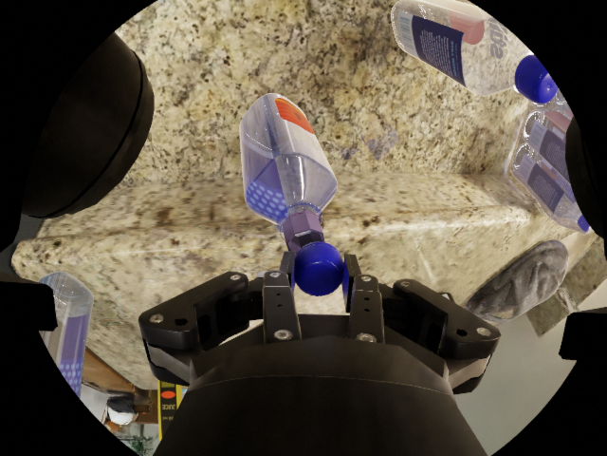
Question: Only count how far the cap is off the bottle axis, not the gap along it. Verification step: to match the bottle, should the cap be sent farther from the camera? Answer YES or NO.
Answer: NO
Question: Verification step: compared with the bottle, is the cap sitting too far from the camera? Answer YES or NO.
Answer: YES
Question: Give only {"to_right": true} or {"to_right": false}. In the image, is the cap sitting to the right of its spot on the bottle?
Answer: {"to_right": true}
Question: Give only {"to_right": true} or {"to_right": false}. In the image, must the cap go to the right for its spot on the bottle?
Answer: {"to_right": false}
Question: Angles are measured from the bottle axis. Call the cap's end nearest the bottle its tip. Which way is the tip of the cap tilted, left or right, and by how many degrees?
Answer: Right, 8.5 degrees
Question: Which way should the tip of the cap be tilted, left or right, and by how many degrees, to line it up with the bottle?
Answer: Left, 8.5 degrees
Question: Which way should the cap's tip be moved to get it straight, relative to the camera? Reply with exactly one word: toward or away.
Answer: toward
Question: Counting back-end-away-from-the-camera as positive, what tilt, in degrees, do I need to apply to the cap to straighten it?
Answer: 23.8 degrees
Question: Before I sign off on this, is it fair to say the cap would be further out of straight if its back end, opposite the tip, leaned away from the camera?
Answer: No
